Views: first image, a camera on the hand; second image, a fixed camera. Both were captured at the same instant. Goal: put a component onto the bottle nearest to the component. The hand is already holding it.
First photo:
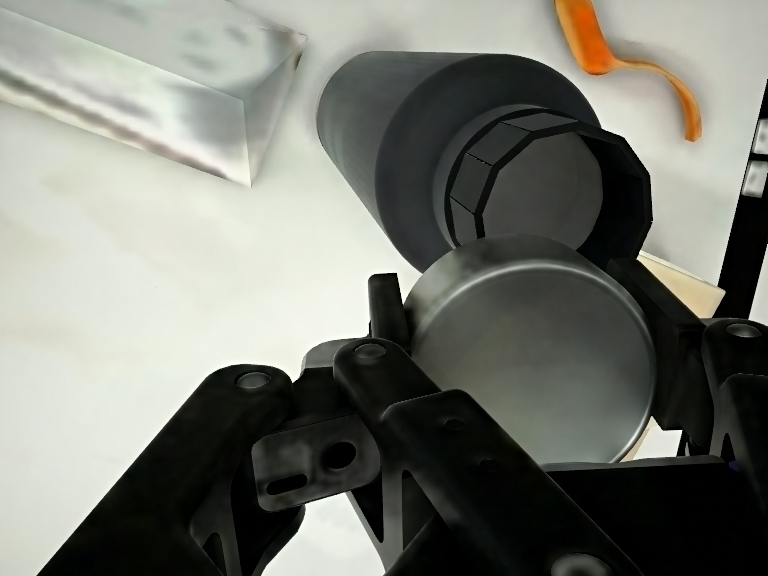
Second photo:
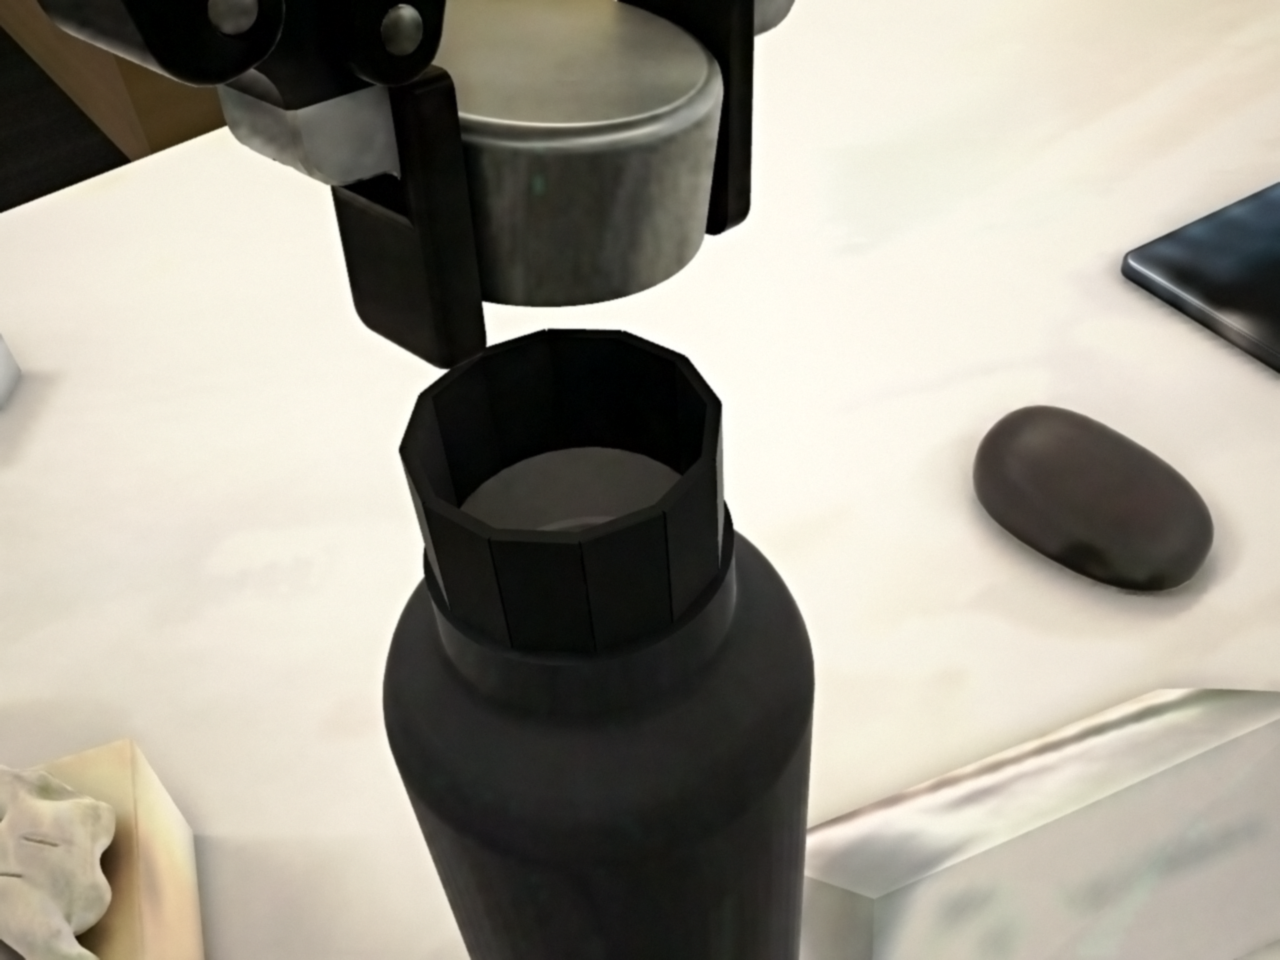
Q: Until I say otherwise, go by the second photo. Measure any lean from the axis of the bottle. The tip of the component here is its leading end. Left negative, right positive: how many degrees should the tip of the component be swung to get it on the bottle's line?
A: 9°
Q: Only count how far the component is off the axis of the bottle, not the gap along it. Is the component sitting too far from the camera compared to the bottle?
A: Yes
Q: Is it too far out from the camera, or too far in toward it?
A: Too far out from the camera, 30.2 mm.
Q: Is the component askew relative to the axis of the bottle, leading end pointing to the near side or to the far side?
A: near side
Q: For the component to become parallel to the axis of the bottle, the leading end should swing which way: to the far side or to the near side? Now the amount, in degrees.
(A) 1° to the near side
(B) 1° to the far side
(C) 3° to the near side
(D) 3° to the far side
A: D
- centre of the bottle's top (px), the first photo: (565, 218)
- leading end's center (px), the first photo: (508, 344)
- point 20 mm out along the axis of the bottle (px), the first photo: (605, 239)
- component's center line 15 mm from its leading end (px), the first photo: (521, 370)
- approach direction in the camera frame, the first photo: [-0.17, -0.31, 0.94]
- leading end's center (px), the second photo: (533, 213)
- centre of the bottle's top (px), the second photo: (561, 424)
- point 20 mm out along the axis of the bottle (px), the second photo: (542, 305)
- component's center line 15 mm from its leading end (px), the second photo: (536, 114)
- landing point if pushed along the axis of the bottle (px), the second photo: (545, 294)
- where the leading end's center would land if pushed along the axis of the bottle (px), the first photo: (488, 321)
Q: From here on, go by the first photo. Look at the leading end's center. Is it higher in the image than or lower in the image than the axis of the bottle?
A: lower
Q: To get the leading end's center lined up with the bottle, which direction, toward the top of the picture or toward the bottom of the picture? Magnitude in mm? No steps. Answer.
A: 24.5 mm up
